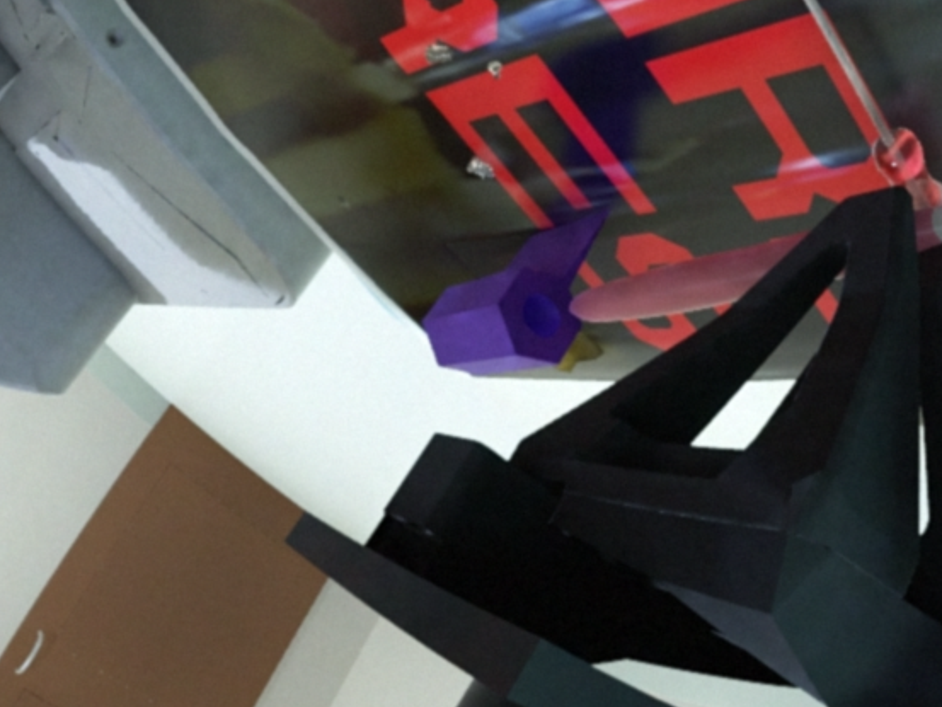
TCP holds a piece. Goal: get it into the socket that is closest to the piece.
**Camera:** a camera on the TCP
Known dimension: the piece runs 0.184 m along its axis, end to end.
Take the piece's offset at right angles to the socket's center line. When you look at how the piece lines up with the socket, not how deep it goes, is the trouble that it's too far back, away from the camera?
Yes
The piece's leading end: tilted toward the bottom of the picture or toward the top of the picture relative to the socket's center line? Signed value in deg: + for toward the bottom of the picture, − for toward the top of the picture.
-1
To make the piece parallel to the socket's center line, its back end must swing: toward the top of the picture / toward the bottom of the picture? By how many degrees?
Up, 1°
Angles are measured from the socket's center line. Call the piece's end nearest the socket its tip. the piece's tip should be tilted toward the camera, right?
yes
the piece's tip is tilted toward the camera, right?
no
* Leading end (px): [573, 309]
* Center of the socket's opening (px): [541, 315]
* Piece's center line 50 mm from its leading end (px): [704, 281]
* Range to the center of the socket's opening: 23.4 cm
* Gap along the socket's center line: 9 mm
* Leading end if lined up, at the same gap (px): [560, 311]
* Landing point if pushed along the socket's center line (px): [554, 313]
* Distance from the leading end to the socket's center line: 4 mm
